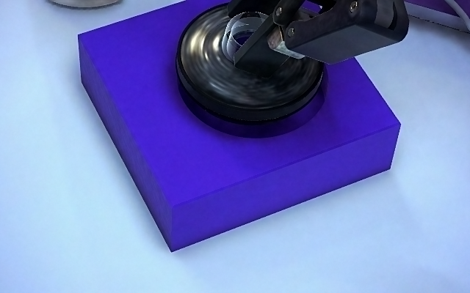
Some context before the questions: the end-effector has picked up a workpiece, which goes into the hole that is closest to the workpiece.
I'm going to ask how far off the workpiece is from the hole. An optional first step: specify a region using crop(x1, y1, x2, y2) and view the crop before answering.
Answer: crop(120, 0, 390, 270)
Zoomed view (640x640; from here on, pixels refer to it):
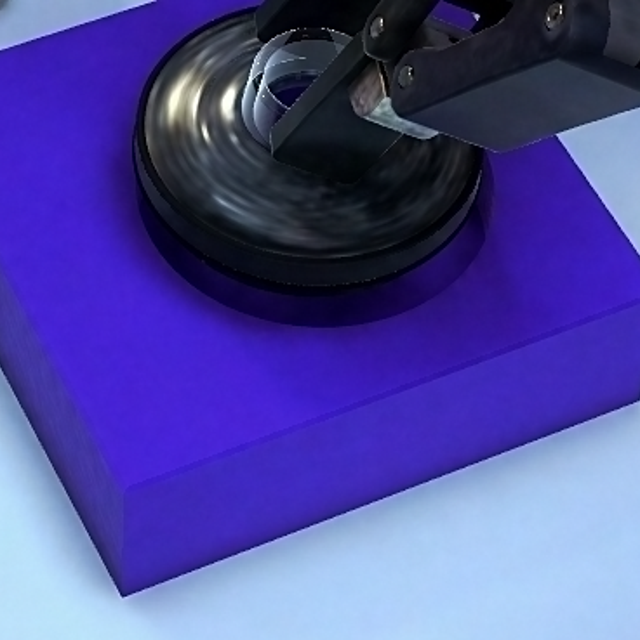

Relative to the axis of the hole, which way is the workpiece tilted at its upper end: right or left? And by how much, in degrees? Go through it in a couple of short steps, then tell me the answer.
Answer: Bottom at (305, 174)
30 mm back along its center line: (316, 84)
If it were straight, that would be at (312, 84)
The difference has a component of 3.2 px right
At about 4.65 px/mm, that's 3.2 / 4.65 = 0.7 mm
Its upper end leans asin(0.7 / 30) = 1° that way, so its bottom points left
=> right, 1°

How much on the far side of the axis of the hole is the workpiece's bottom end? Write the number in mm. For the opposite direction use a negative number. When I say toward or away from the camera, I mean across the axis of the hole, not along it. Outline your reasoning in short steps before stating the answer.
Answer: Bottom at (305, 174), hole at (315, 184)
Gap along the axis ≈ 13.2 mm
Pushed straight in, it lands at (302, 211)
Its miss has a component of 28.5 px toward the camera
Scale that way ≈ 3.39 px/mm
Offset = 28.5 / 3.39 = 8.4 mm
=> -8.4

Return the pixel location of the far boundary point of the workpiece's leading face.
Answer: (315, 59)

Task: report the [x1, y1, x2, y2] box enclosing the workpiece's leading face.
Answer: [149, 58, 459, 296]

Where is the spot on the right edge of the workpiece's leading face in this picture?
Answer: (460, 189)

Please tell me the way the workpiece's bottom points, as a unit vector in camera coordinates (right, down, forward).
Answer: [-0.07, 0.60, 0.80]

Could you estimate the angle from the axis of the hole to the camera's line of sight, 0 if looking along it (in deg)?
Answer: 40°

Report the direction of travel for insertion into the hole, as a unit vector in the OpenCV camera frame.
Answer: [-0.05, 0.60, 0.80]

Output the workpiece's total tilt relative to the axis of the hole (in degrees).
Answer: 1°
